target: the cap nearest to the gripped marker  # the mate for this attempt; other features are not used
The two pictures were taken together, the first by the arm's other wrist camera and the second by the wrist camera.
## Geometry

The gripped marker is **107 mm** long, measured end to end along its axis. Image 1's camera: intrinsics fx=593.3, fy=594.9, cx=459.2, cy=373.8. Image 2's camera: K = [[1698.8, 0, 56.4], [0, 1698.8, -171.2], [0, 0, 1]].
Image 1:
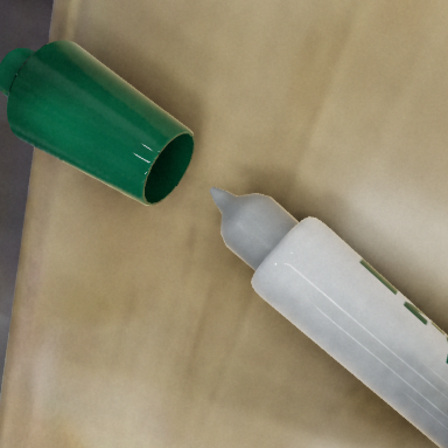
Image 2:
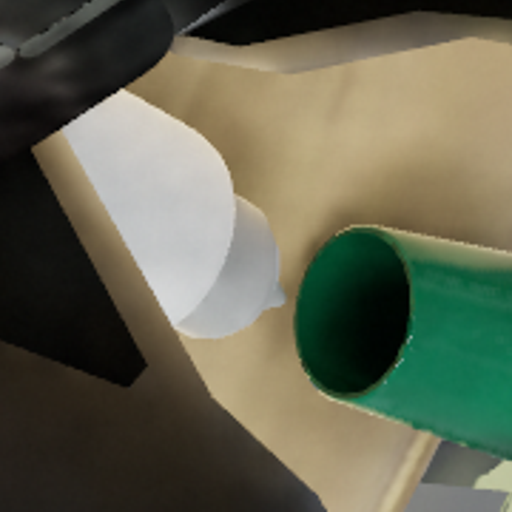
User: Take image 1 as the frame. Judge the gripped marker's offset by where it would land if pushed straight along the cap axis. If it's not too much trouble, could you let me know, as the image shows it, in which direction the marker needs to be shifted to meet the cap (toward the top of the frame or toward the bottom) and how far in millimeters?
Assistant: Toward the bottom of the frame, 1.0 mm
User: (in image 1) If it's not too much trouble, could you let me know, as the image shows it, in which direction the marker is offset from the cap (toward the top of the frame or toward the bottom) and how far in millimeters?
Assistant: Toward the top of the frame, 1.0 mm
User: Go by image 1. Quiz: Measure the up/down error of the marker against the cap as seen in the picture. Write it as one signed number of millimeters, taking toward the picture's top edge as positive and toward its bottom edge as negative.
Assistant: +1.0 mm
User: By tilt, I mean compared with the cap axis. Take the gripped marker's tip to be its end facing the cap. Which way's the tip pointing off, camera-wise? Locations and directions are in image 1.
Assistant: Toward the camera.
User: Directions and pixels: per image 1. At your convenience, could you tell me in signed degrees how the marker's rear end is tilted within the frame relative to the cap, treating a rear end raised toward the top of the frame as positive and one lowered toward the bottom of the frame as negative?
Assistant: -9°
